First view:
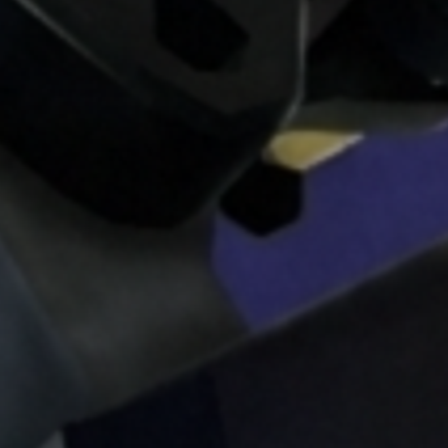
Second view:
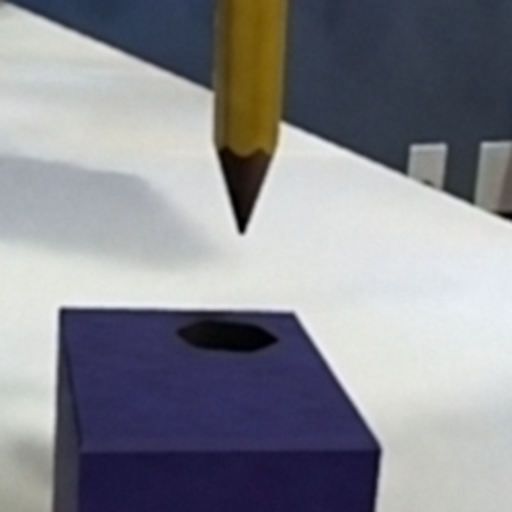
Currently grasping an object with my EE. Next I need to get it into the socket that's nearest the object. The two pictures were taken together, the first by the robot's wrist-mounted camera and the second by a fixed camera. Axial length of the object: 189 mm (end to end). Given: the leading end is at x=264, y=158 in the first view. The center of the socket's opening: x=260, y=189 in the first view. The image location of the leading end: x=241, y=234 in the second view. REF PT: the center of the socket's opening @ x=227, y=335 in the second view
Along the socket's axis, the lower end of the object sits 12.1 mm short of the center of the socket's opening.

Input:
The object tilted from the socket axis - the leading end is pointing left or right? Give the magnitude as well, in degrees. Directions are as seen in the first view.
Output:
left, 1.7°
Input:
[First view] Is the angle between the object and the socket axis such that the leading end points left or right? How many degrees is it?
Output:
left, 1.7°
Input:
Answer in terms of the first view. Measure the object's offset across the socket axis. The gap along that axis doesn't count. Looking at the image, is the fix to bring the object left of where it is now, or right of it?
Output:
The fix is to bring it right.
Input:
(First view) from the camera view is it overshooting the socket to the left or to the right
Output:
to the left
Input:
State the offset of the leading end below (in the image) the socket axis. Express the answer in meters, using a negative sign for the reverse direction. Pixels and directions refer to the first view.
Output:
-0.0006
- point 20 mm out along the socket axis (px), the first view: x=315, y=151
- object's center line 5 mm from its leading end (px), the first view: x=279, y=149
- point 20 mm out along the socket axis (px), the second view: x=238, y=178
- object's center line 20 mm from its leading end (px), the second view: x=248, y=74
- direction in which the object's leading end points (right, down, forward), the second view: [-0.08, 0.94, 0.34]
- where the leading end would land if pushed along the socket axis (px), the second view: x=235, y=326
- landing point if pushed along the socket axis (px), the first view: x=233, y=181
